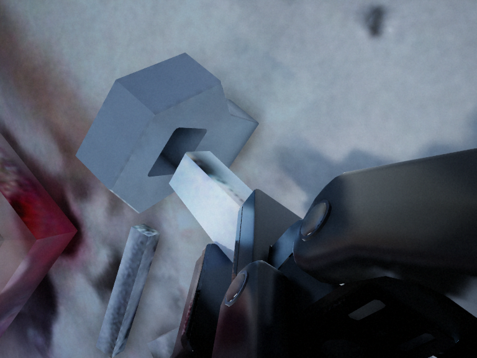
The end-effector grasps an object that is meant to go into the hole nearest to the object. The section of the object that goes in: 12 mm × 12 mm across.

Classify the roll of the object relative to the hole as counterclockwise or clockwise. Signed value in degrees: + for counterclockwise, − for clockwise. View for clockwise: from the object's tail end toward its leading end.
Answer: 4.4
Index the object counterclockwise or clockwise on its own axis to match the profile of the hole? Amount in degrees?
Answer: 4.4° clockwise
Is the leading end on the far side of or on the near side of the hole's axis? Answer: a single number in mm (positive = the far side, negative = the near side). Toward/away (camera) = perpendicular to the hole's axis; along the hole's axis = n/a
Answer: -3
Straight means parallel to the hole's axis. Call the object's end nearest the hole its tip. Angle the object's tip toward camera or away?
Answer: toward
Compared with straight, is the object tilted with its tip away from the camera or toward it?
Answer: It's tilted with its tip away from the camera.
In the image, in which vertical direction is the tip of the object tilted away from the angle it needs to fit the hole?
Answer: Up
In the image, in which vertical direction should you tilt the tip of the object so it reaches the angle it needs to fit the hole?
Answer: Down
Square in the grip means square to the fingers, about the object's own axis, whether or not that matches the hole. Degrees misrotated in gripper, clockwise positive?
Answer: -5.3°
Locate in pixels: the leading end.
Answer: (189, 165)
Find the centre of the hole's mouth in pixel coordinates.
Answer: (178, 152)
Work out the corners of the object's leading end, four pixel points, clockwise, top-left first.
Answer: (184, 151), (211, 150), (193, 178), (165, 181)
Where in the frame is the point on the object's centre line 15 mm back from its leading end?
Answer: (223, 203)
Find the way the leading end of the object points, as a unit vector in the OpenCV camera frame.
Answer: [-0.64, -0.67, 0.37]
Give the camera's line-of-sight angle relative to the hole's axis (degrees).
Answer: 64.3
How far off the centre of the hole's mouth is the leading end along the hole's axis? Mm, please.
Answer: 7 mm
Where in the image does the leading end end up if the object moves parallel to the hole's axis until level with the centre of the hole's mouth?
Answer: (172, 151)
